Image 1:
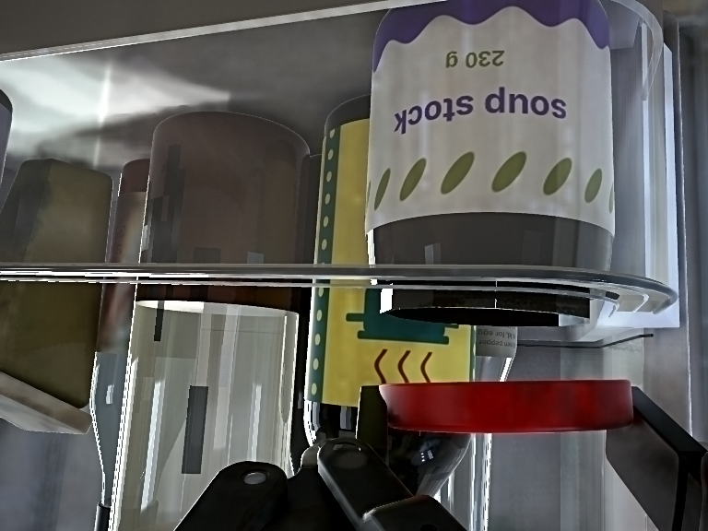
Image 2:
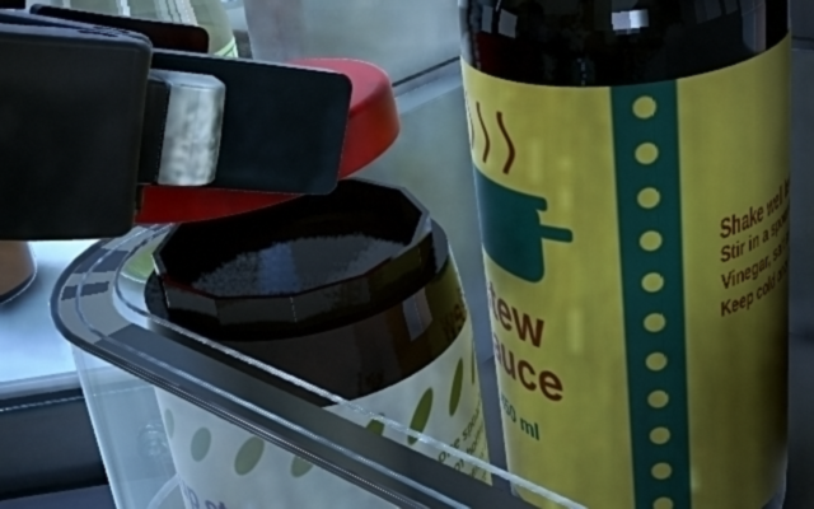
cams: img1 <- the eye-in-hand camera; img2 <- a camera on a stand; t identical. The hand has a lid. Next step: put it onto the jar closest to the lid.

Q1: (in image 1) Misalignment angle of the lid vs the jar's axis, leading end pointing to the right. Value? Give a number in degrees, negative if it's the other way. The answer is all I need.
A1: -5
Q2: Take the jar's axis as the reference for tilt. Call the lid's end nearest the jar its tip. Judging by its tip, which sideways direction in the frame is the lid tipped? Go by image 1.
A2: Left
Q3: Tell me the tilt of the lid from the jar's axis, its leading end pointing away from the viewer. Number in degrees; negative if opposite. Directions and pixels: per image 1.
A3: 1
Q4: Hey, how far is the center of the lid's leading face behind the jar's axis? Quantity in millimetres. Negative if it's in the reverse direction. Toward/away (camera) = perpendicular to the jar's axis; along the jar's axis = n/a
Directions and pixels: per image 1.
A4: -5
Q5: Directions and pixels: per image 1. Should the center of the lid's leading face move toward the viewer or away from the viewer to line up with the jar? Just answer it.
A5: Away
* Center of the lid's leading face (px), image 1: x=498, y=381
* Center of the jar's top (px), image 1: x=482, y=319
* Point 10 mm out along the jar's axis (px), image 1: x=481, y=355
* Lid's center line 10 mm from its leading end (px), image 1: x=501, y=420
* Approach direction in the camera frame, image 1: [0.07, -0.98, 0.17]
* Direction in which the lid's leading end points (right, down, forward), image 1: [-0.02, -0.98, 0.20]
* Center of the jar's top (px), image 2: x=290, y=231
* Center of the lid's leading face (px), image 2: x=244, y=158
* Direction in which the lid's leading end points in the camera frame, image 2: [0.20, 0.90, 0.39]
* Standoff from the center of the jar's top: 17 mm
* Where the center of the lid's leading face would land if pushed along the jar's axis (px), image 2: x=259, y=233
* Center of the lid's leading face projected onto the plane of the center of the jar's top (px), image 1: x=500, y=318
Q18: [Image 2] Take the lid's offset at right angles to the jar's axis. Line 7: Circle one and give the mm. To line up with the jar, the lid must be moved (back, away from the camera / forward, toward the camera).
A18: Forward, toward the camera, 2 mm
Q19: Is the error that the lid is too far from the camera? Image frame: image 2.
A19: Yes
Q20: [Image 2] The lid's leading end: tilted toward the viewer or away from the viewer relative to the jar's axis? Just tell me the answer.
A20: Toward
